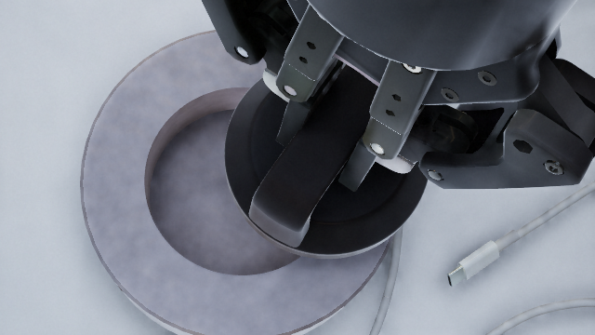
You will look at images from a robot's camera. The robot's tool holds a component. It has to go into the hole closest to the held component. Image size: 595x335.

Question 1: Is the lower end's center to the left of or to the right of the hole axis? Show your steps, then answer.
Lower end at (325, 160), hole at (242, 179)
Gap along the axis ≈ 21.2 mm
Pushed straight in, it lands at (320, 172)
Its miss has a component of 78.1 px to the right
Scale that way ≈ 2.5 px/mm
Offset = 78.1 / 2.5 = 31.2 mm
Final answer: right
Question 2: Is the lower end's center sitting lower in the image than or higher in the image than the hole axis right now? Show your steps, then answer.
Lower end at (325, 160), hole at (242, 179)
Gap along the axis ≈ 21.2 mm
Pushed straight in, it lands at (320, 172)
Its miss has a component of 7.5 px toward the top of the picture
Scale that way ≈ 2.44 px/mm
Offset = 7.5 / 2.44 = 3.1 mm
Final answer: higher
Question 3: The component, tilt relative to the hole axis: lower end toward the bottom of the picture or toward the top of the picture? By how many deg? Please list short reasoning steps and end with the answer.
Lower end at (325, 160)
50 mm back along its center line: (338, 127)
If it were straight, that would be at (339, 124)
The difference has a component of 2.1 px toward the bottom of the picture
At about 2.87 px/mm, that's 2.1 / 2.87 = 0.7 mm
Its top leans asin(0.7 / 50) = 1° that way, so its lower end points toward the top of the picture
Final answer: 1° up
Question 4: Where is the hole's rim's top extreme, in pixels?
(244, 85)
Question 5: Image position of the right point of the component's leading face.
(426, 161)
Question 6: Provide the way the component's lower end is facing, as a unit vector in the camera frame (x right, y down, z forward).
[-0.06, 0.22, 0.97]
